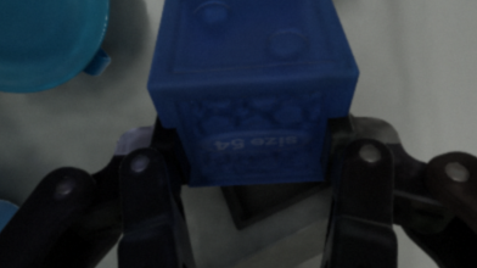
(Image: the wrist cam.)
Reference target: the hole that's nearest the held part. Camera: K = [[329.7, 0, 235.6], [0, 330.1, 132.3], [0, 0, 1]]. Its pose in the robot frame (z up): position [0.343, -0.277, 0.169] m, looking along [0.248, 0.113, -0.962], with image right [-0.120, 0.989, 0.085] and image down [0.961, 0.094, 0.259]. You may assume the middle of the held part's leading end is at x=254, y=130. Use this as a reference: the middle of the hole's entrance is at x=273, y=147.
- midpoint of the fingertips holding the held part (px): x=251, y=77
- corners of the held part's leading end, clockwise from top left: x=194, y=89, x=307, y=81, x=330, y=182, x=187, y=190
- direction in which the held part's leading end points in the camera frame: [0.08, 0.62, 0.78]
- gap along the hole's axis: 18 mm
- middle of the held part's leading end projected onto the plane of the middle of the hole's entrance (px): x=264, y=153
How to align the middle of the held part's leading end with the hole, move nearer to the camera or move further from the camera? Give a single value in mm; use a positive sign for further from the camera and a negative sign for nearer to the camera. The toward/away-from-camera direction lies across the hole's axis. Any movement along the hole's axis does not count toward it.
1
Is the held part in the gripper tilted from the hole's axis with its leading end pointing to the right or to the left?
left
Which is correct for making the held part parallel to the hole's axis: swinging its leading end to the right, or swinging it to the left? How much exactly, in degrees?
right, 13.3 deg
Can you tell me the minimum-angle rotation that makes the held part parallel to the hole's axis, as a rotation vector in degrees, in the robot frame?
[8, 0, 11]
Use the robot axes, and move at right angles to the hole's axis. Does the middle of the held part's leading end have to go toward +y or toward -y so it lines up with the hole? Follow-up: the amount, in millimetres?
+y, 4 mm
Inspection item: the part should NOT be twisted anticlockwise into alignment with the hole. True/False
False
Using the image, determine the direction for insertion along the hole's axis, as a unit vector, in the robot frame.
[0.72, 0.45, -0.53]
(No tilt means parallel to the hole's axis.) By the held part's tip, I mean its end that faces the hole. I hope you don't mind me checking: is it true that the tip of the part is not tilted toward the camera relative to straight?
Yes
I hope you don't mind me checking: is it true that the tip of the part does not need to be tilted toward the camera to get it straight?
No
